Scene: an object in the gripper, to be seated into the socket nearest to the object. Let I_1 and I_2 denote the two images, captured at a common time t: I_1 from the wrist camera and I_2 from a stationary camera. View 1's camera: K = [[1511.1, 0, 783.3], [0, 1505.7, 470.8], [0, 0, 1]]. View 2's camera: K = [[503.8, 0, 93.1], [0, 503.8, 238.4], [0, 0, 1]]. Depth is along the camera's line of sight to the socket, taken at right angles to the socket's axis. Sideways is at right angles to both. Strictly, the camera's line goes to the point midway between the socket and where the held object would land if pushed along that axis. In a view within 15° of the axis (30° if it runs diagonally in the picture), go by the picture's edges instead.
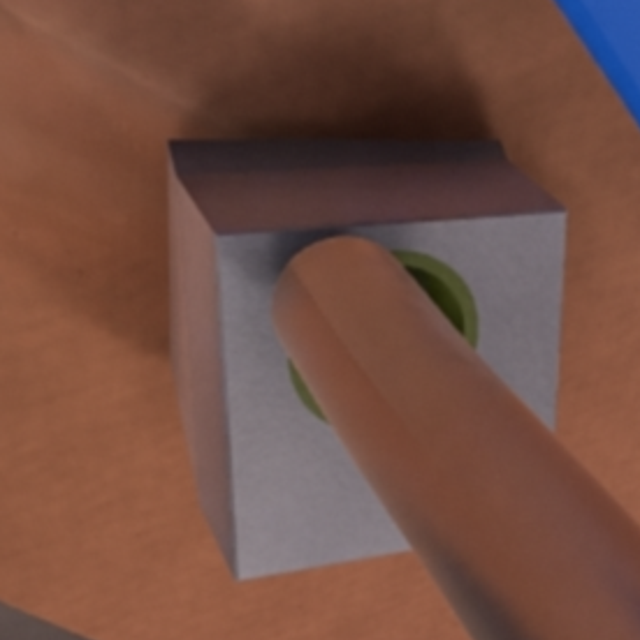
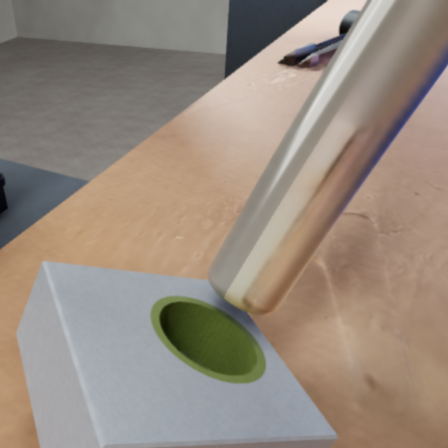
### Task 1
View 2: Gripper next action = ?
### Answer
Tilt the object's back end 3° closer to the camera, pivoting on its leading end. Move the object 14 mm closer to the camera. Then guide it straight in.
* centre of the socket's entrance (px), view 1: [386, 344]
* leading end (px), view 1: [337, 298]
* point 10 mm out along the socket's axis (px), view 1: [408, 372]
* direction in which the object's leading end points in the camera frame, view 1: [-0.48, -0.42, 0.77]
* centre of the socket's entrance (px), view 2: [208, 336]
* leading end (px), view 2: [238, 293]
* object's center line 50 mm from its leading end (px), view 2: [362, 103]
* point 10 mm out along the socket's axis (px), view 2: [228, 303]
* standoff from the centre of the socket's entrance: 7 mm
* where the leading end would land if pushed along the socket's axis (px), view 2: [226, 313]
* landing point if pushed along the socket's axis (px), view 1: [323, 280]
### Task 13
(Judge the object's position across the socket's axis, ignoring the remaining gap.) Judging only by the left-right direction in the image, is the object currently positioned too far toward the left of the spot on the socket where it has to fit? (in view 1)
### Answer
Yes
